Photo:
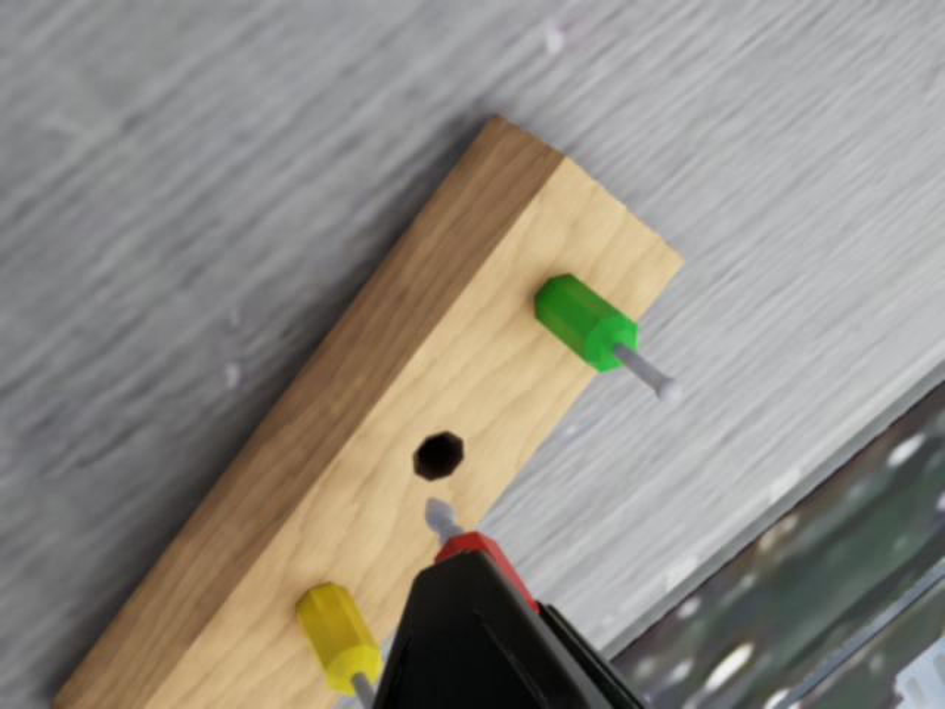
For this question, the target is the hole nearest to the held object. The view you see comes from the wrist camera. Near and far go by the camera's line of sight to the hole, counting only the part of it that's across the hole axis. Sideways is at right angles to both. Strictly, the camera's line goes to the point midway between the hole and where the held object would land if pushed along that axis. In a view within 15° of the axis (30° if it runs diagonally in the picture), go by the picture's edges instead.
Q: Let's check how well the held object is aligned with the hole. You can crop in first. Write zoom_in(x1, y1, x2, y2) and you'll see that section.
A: zoom_in(310, 350, 560, 600)
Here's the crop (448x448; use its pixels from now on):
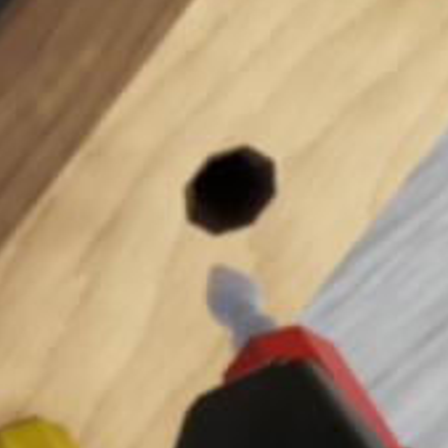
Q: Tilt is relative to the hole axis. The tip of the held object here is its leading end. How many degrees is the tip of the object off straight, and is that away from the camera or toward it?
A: 8°, away from the camera
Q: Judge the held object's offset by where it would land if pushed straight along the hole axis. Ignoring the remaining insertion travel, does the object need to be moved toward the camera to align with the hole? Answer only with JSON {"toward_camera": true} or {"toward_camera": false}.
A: {"toward_camera": false}
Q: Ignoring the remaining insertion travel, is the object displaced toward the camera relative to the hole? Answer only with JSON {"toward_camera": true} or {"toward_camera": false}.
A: {"toward_camera": true}
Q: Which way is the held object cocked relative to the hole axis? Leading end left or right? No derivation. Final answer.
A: Right
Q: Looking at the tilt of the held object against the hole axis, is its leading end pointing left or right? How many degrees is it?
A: Right, 3°
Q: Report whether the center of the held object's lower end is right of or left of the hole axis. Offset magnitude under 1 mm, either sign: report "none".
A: Left
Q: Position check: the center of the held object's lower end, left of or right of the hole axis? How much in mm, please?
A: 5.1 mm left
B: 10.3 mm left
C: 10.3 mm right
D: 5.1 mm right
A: A
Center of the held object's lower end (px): [216, 271]
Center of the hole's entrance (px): [230, 190]
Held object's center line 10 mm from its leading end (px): [252, 331]
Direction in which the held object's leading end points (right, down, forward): [-0.31, -0.36, 0.88]
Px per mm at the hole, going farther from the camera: 8.5
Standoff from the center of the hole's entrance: 13.0 mm
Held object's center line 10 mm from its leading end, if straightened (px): [265, 339]
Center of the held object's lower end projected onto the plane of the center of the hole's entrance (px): [160, 192]
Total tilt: 9°
